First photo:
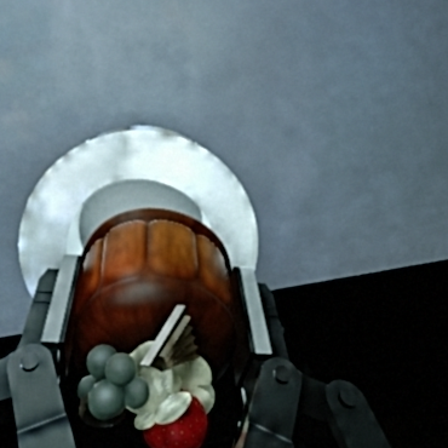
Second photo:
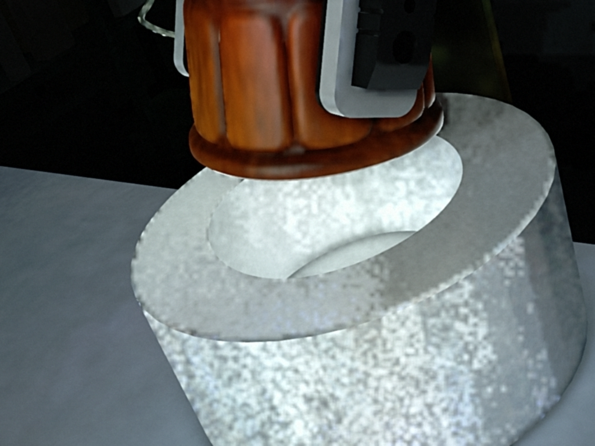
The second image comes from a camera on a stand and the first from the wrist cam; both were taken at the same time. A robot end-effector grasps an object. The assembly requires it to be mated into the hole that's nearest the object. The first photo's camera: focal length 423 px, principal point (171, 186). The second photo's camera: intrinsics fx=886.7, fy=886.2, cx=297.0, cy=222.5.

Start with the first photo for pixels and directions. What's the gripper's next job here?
Swing the object's rear end 3° to the right and 12° nearer to the camera, pivoting on its leading end. Shift the object 6.0 mm to the left and 5.9 mm nearer to the camera. Then slide it straight in.
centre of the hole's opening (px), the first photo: (140, 250)
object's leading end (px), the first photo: (155, 273)
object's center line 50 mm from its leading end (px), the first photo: (151, 365)
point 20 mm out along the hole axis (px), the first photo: (140, 267)
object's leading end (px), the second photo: (316, 133)
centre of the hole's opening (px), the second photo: (332, 194)
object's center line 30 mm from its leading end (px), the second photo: (301, 13)
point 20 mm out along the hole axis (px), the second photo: (307, 124)
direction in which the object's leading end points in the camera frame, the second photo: [0.12, 0.90, 0.42]
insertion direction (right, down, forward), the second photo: [0.31, 0.82, 0.48]
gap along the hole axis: 13.2 mm
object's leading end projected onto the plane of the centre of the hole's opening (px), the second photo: (331, 178)
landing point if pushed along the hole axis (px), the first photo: (154, 262)
